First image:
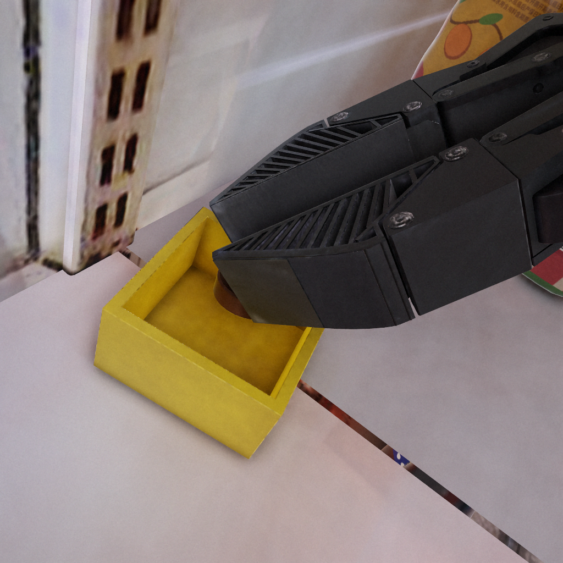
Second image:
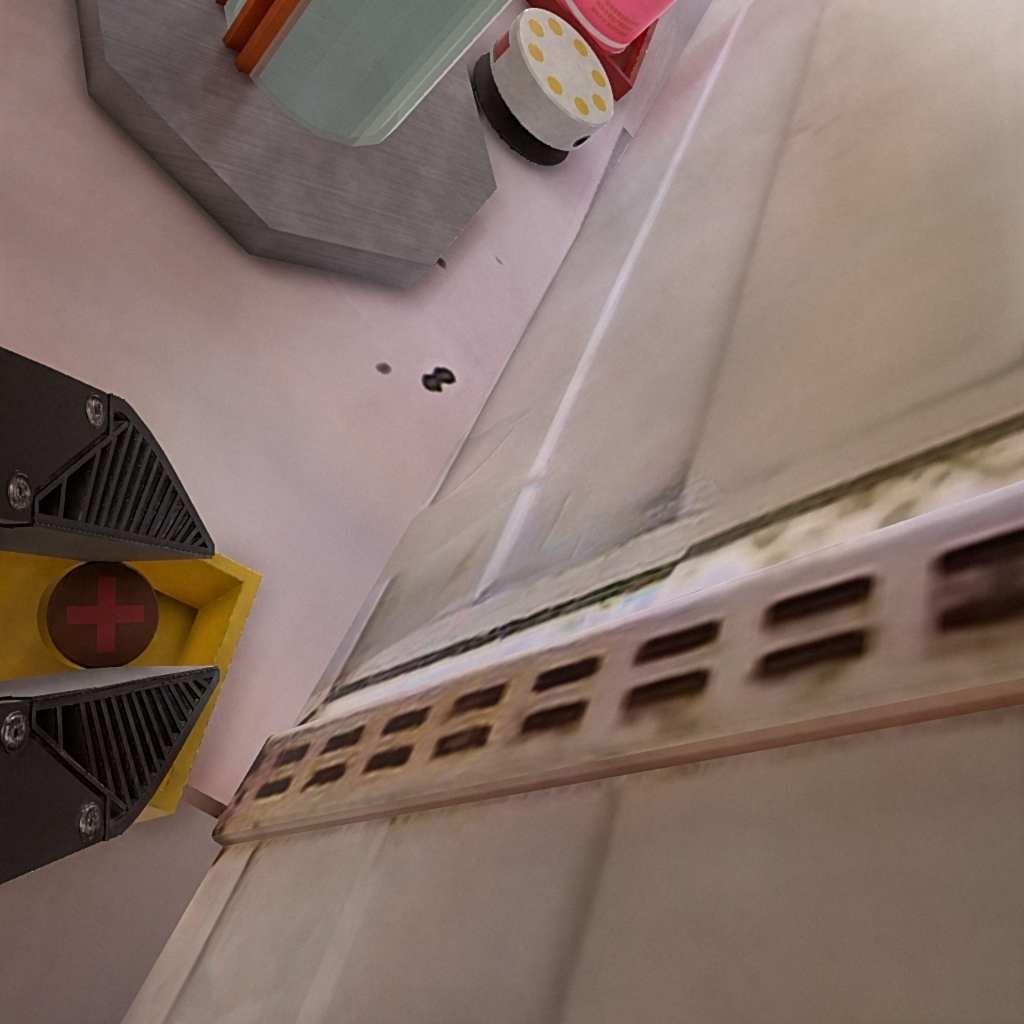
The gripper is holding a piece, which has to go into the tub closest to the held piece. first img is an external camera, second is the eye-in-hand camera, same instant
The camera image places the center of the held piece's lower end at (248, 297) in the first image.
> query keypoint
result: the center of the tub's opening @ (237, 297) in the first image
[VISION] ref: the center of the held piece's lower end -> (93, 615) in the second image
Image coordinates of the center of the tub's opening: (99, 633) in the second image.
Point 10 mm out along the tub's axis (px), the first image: (246, 277)
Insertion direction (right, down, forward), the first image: [-0.34, 0.63, 0.70]
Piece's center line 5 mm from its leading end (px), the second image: (102, 614)
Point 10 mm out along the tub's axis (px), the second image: (115, 621)
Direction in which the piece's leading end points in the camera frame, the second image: [-0.69, 0.11, 0.71]
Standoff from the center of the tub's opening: 4.4 mm
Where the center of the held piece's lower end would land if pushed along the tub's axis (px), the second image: (87, 620)
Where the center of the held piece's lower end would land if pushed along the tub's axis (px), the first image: (244, 305)
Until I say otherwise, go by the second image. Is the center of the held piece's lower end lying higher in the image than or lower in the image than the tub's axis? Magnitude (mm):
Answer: 2.3 mm higher
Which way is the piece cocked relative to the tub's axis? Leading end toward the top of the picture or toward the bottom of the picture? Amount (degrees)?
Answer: 12.0° up
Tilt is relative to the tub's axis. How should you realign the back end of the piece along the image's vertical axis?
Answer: Tilt it up
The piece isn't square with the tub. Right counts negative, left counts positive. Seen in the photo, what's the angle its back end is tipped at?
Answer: -4.9°
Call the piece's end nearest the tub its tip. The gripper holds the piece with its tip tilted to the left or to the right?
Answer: The tip is tilted to the left.
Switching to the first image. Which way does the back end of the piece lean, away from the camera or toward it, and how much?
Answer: Away from the camera, 11.6 degrees.
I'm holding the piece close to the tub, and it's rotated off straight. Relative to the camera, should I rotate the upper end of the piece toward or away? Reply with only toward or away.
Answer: toward
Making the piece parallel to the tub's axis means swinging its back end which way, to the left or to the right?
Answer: Right
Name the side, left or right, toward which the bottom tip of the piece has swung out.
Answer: right
